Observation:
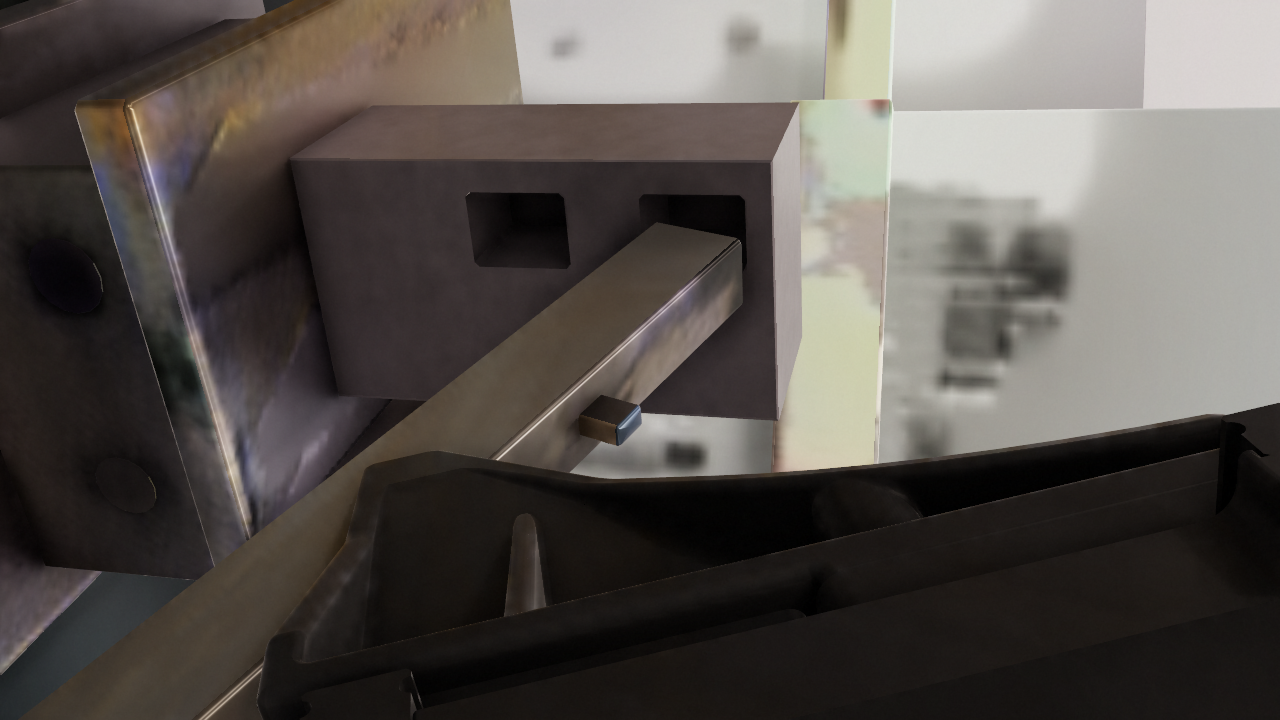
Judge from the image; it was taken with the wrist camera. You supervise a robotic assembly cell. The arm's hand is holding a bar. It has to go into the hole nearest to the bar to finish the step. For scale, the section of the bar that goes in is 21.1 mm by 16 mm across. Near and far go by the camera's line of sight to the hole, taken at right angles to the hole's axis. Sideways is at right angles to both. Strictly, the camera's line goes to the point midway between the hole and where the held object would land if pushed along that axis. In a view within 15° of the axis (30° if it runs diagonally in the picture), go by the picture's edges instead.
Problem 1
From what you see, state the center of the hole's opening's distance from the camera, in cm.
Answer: 26.0 cm
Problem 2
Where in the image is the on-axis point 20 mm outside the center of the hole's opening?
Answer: [673, 270]
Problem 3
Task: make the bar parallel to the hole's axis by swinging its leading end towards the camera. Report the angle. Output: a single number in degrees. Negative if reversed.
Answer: -12
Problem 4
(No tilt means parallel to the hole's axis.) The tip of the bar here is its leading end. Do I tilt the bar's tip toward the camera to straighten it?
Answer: No.
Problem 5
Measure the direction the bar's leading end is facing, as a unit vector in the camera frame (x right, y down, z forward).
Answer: [0.51, -0.47, 0.72]
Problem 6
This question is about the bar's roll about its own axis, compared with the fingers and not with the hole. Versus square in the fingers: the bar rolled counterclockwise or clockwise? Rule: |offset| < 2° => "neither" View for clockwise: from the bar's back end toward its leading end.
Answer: clockwise
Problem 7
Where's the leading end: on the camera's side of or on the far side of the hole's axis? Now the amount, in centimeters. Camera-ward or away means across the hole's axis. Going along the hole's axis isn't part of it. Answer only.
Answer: far side, 0.35 cm
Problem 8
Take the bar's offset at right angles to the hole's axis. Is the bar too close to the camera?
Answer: No.
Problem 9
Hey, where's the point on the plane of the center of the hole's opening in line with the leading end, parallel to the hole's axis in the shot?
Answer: [702, 256]
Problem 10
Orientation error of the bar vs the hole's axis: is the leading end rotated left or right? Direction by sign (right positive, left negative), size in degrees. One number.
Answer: 13
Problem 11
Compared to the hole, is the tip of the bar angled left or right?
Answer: Right.
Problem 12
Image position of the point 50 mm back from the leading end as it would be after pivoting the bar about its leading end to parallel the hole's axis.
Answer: [644, 371]
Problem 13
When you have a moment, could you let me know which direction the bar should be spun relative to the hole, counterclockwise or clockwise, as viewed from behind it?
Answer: Counterclockwise
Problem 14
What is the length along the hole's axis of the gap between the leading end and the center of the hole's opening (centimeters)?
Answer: 0.35 cm
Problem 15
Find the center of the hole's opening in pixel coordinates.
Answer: [693, 234]
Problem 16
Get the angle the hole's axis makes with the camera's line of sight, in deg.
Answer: 24°
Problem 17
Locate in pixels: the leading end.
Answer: [699, 262]
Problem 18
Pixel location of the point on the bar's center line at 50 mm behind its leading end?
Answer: [569, 376]
